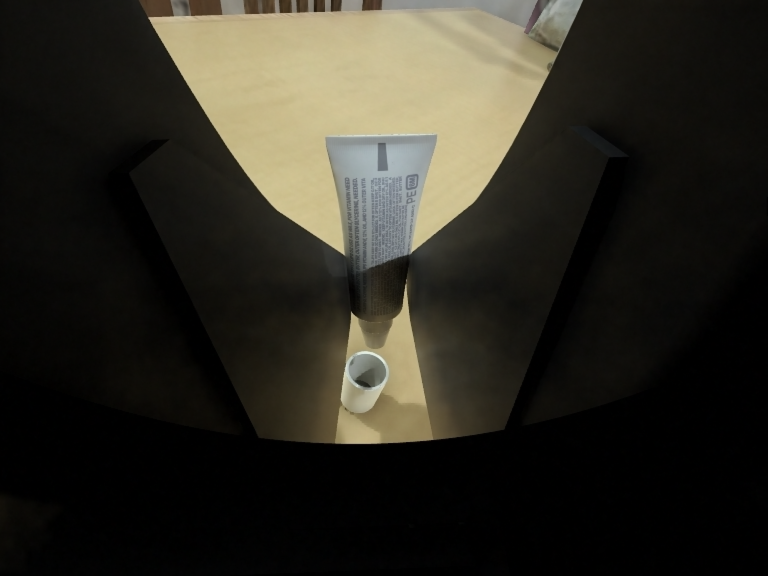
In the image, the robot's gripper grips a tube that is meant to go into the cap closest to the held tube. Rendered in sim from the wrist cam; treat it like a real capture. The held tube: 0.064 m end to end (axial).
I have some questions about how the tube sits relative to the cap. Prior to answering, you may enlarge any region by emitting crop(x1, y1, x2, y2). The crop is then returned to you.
crop(300, 220, 500, 420)
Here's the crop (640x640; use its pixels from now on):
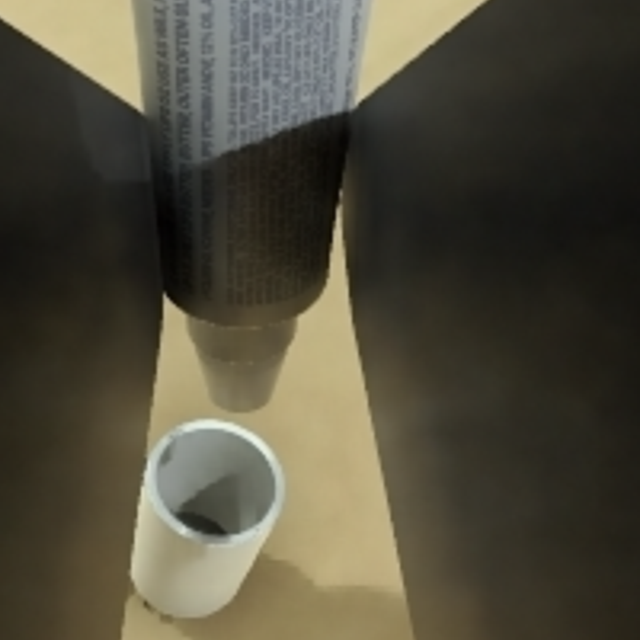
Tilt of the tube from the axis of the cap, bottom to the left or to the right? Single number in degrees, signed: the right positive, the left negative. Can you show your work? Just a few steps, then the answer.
Bottom at [239, 391]
30 mm back along its center line: [248, 143]
If it were straight, that would be at [317, 184]
The difference has a component of 80.2 px to the left
At about 11.97 px/mm, that's 80.2 / 11.97 = 6.7 mm
Its upper end leans asin(6.7 / 30) = 13° that way, so its bottom points to the right
Answer: 13
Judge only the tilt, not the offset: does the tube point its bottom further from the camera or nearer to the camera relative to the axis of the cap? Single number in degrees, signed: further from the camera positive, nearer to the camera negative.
-6
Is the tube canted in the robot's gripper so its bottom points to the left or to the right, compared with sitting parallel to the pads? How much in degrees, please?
left, 3 degrees
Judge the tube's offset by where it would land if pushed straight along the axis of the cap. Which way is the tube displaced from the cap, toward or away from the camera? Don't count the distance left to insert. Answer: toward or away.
away
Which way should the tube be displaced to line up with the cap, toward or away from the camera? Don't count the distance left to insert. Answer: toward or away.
toward
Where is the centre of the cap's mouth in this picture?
[216, 480]
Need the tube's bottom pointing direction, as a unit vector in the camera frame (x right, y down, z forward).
[-0.04, 0.79, 0.61]
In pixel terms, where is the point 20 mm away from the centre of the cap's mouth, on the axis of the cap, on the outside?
[258, 370]
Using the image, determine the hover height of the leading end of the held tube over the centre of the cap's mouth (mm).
12.7 mm
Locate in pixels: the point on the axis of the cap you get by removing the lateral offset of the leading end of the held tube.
[241, 413]
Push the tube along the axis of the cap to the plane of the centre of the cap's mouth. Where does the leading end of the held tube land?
[214, 459]
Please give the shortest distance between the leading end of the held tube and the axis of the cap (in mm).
2.6 mm
